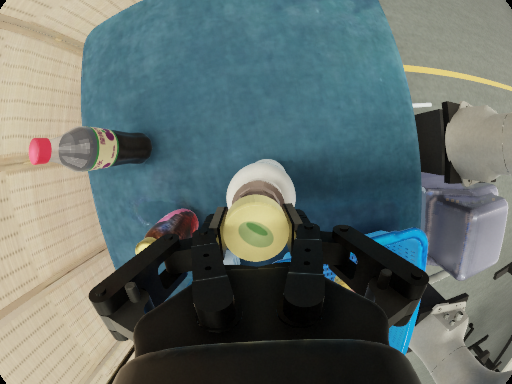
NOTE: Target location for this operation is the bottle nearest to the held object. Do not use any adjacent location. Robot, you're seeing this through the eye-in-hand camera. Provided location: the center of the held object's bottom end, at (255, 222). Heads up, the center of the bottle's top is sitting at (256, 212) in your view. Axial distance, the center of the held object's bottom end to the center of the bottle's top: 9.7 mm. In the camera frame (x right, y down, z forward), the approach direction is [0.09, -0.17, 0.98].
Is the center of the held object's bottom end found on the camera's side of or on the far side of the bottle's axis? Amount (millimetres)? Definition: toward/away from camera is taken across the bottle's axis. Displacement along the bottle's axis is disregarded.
far side, 4.0 mm
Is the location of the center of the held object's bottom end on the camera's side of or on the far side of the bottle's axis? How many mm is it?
far side, 4.0 mm
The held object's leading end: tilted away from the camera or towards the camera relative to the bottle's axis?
towards
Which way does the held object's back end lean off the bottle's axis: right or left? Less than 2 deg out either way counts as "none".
right
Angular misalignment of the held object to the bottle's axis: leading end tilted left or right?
left
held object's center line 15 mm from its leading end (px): (256, 232)
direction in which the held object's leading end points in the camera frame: [-0.02, -0.27, 0.96]
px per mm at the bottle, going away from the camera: 1.4
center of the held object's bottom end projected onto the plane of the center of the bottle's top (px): (256, 218)
